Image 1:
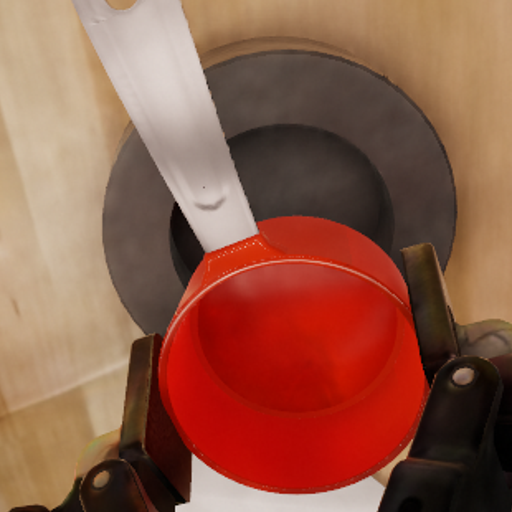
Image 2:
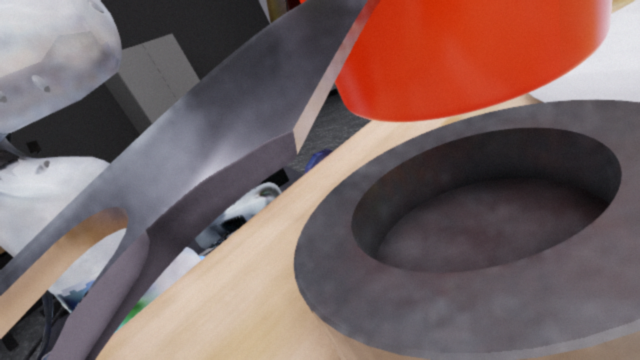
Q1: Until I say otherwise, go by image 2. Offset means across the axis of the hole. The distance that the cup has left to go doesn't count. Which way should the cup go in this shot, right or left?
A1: It should go left.
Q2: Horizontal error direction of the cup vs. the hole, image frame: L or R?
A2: R
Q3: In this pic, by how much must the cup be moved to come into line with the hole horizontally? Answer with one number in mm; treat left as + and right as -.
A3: +8 mm
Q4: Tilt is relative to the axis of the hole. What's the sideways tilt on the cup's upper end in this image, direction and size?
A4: Right, 5°
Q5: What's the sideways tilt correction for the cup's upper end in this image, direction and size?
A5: Left, 5°
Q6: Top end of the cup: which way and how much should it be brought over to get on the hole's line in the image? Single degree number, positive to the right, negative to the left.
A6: -5°
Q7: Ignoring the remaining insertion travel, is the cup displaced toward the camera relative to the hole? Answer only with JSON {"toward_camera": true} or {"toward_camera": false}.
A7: {"toward_camera": false}
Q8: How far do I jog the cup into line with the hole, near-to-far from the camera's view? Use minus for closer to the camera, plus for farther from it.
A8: -10 mm
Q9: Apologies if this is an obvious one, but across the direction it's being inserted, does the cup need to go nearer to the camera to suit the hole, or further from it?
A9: nearer
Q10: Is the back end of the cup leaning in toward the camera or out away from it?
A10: toward
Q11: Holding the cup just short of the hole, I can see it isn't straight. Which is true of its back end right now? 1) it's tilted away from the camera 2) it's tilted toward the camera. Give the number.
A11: 2
